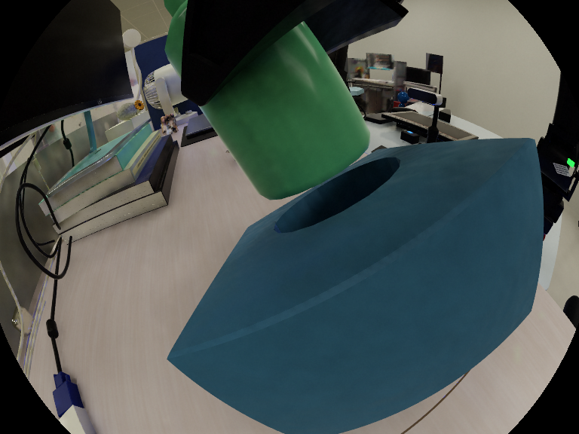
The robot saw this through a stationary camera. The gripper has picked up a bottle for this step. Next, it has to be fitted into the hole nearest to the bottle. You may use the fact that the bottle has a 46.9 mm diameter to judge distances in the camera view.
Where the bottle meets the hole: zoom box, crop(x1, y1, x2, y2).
crop(170, 0, 480, 310)
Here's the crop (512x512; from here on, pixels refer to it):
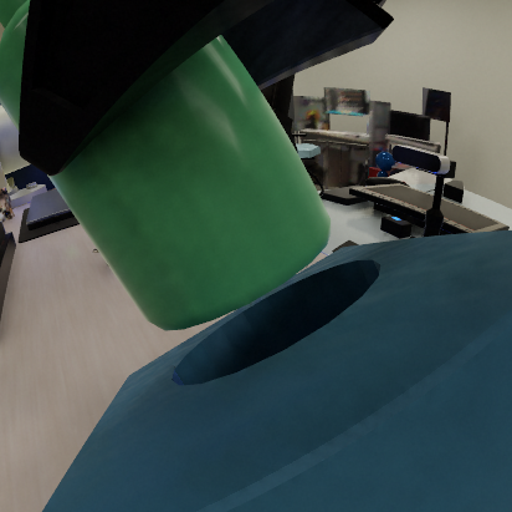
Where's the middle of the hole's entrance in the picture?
(272, 315)
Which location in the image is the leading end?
(239, 271)
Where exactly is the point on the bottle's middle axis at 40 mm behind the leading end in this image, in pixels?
(146, 121)
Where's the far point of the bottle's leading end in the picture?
(230, 254)
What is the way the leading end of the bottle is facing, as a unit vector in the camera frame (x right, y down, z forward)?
[0.51, 0.77, 0.39]
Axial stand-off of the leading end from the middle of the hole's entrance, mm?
12.1 mm
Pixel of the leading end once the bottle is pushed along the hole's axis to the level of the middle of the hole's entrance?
(265, 316)
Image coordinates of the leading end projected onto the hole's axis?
(245, 268)
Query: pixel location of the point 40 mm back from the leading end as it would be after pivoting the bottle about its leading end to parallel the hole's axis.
(148, 132)
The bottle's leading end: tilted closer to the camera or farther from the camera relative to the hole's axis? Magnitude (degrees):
farther, 11 deg
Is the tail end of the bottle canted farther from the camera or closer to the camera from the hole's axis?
closer
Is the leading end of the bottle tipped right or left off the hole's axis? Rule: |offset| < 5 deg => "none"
none
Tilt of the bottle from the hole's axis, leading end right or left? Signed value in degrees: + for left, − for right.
+1
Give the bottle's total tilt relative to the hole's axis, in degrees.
11 deg
